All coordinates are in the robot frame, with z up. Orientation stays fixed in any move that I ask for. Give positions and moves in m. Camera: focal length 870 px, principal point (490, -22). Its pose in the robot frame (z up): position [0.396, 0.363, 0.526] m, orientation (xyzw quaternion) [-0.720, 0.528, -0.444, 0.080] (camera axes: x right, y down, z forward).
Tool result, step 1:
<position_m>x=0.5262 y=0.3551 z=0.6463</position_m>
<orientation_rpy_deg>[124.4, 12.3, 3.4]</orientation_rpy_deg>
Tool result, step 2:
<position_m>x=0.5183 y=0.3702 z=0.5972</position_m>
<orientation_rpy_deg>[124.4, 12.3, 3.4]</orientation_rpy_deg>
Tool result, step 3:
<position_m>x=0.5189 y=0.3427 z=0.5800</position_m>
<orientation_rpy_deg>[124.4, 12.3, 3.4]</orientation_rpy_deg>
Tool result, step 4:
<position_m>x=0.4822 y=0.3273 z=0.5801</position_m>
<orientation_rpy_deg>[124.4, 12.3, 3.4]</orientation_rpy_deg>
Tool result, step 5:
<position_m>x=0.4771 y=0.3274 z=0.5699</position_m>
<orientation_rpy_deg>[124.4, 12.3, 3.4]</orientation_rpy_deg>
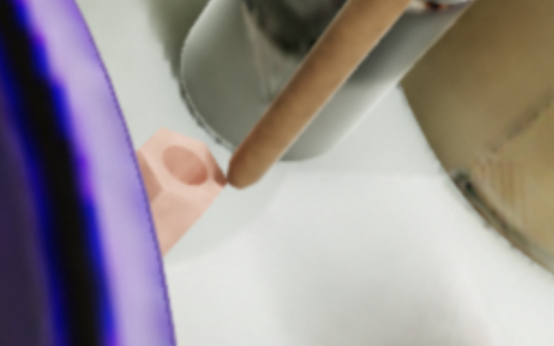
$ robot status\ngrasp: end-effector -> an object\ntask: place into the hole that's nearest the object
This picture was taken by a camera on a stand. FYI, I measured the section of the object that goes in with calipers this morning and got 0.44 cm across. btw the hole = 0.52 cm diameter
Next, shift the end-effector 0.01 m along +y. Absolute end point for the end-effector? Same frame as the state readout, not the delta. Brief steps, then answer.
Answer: Now at x=0.4771 y=0.3274 z=0.5699
Move by x=0.0000 y=0.0100 z=0.0000
x: 0.4771 + 0.0000 = 0.4771
y: 0.3274 + 0.0100 = 0.3374
z: 0.5699 + 0.0000 = 0.5699
Final answer: x=0.4771 y=0.3374 z=0.5699

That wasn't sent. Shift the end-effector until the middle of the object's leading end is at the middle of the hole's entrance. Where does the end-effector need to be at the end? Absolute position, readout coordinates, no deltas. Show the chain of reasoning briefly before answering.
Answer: Now at x=0.4771 y=0.3274 z=0.5699
Move by x=-0.0001 y=0.0054 z=-0.0008
x: 0.4771 - 0.0001 = 0.4770
y: 0.3274 + 0.0054 = 0.3328
z: 0.5699 - 0.0008 = 0.5691
Final answer: x=0.4770 y=0.3328 z=0.5691

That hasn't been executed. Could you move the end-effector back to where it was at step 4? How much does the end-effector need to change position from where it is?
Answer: x=0.0051 y=-0.0001 z=0.0102
